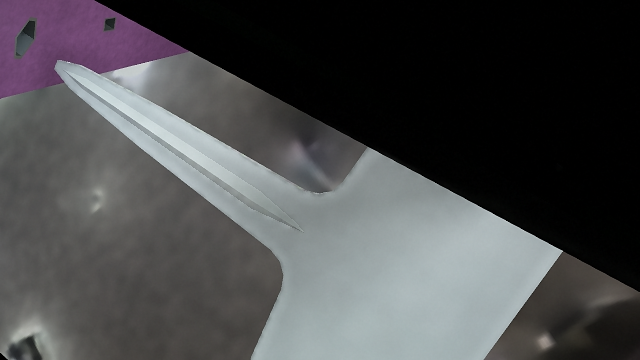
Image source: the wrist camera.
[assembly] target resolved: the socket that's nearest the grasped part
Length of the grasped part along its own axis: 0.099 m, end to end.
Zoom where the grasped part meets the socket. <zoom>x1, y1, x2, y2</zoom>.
<zoom>0, 0, 210, 210</zoom>
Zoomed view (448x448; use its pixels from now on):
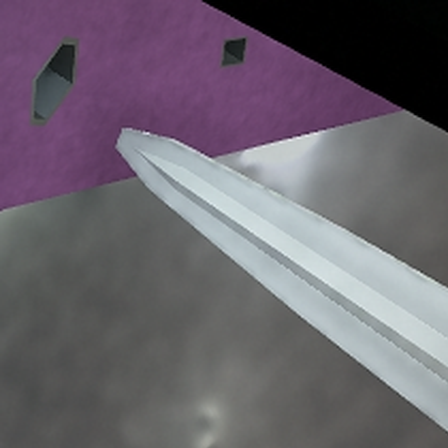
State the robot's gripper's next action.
Tilt the grasped part's rear end 4° toward the camera, pivoting on its leading end. Shift the grasped part 1 mm up in the image and 5 mm toward the camera. Then push it straight in.
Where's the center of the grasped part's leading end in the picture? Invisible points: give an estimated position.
(122, 137)
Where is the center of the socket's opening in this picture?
(54, 82)
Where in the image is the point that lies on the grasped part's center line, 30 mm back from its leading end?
(364, 301)
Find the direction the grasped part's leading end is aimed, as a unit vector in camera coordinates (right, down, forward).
[-0.82, -0.53, 0.21]
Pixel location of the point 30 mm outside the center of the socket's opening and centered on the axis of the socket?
(285, 243)
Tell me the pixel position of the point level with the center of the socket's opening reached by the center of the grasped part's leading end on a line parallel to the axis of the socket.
(85, 111)
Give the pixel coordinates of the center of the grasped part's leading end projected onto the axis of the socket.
(93, 109)
